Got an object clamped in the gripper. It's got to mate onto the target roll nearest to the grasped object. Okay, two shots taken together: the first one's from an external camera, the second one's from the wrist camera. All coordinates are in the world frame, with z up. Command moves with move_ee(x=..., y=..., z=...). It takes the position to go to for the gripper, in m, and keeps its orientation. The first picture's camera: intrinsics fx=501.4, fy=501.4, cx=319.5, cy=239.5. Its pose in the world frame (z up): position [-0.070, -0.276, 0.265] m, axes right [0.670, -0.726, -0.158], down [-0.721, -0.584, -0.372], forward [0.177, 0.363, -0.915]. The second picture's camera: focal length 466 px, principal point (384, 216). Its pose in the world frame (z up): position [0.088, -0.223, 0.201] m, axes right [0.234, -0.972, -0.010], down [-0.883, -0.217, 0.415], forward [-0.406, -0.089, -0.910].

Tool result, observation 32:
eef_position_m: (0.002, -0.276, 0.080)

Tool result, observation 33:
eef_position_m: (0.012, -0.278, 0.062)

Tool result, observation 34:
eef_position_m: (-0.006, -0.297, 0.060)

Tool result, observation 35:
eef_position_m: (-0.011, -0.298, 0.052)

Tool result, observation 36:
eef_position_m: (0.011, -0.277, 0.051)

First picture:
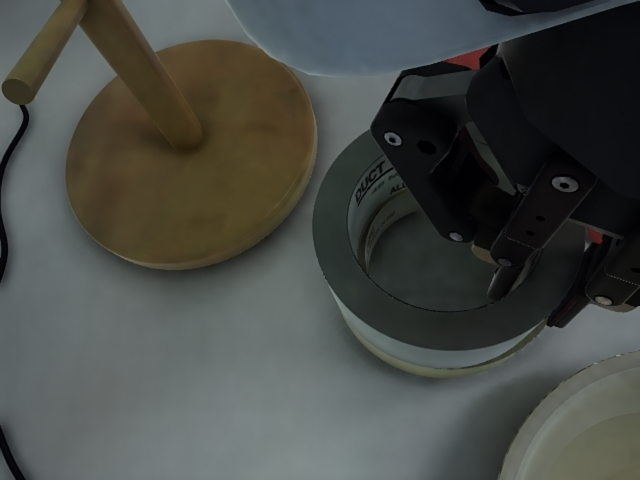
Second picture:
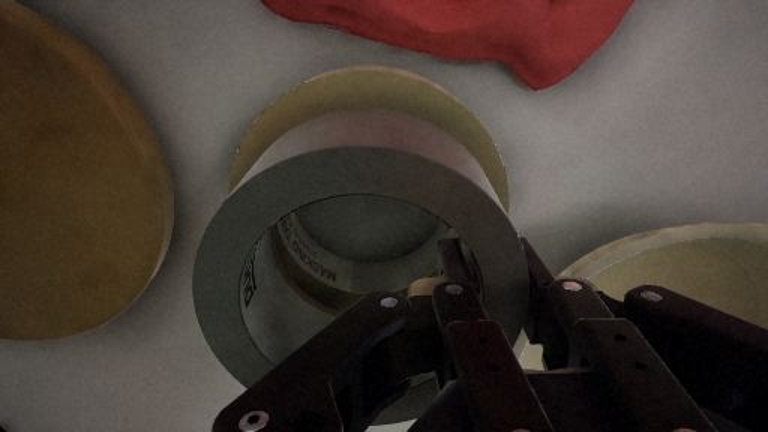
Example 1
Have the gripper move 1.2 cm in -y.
move_ee(x=0.011, y=-0.289, z=0.051)

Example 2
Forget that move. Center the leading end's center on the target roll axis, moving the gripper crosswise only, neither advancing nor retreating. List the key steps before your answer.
Now at (0.011, -0.277, 0.051)
Move by (0.007, 0.001, 0.000)
x: 0.011 + 0.007 = 0.018
y: -0.277 + 0.001 = -0.276
z: 0.051 + 0.000 = 0.051
So: move_ee(x=0.018, y=-0.276, z=0.051)
